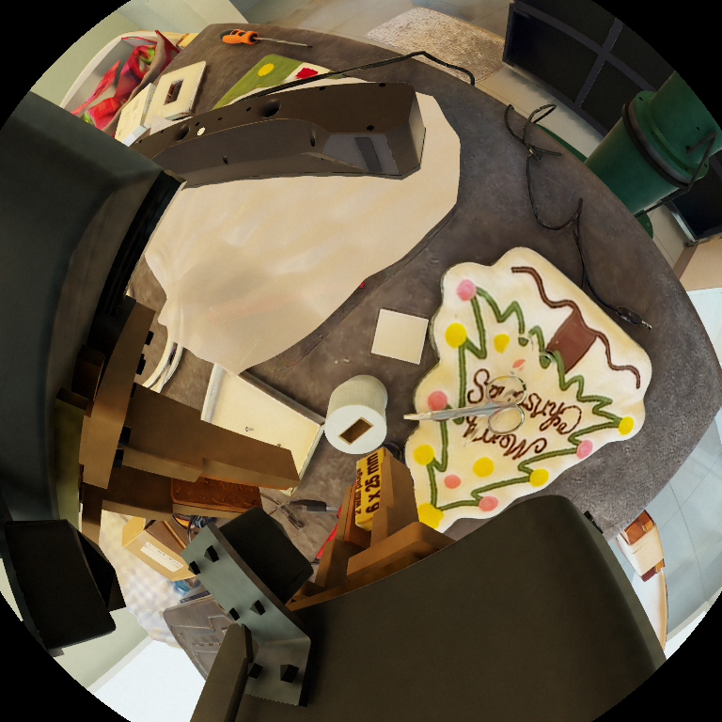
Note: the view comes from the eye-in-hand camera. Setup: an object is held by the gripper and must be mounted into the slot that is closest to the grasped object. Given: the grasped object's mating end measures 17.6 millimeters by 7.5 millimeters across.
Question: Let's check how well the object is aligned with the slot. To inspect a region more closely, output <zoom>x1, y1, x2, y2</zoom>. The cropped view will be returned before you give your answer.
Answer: <zoom>250, 350, 440, 540</zoom>
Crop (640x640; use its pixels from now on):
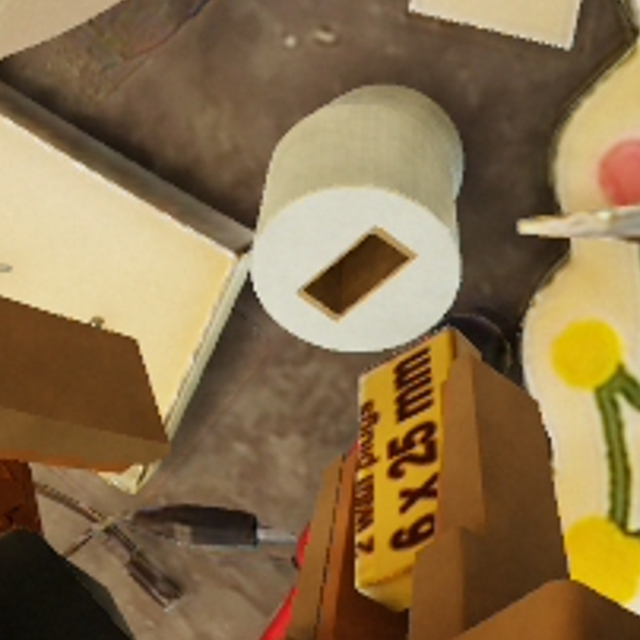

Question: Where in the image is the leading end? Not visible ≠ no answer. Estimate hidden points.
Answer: (418, 360)

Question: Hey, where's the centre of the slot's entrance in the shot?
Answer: (355, 274)

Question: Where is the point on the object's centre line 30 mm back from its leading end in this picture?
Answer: (421, 511)

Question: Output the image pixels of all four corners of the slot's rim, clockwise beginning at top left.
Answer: (302, 290), (373, 230), (409, 258), (338, 316)

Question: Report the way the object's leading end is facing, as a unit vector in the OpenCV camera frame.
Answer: [0.02, -0.40, 0.91]

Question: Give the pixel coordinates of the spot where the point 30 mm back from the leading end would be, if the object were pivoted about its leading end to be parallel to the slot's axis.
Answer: (423, 510)

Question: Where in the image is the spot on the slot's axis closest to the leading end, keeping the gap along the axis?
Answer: (348, 398)

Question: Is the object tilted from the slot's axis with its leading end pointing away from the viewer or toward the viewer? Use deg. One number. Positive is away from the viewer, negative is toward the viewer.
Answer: -0.4

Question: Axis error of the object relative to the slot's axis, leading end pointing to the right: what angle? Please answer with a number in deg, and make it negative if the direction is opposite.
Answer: 0.3

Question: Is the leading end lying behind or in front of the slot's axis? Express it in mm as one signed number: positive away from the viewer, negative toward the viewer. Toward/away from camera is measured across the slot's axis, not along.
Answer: -8.4

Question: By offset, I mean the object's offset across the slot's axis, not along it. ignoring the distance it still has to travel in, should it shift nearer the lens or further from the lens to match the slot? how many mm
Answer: further from the lens, 8.4 mm

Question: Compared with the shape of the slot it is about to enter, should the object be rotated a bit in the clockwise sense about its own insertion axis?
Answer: No

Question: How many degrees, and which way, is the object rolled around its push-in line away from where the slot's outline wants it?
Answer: 9.3° clockwise.

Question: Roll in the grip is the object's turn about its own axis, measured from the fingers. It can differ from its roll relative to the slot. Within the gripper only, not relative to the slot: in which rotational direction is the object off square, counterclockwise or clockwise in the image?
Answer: Clockwise

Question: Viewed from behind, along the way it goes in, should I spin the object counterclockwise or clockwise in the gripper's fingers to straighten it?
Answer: counterclockwise

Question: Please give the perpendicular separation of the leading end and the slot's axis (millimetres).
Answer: 13.7 mm
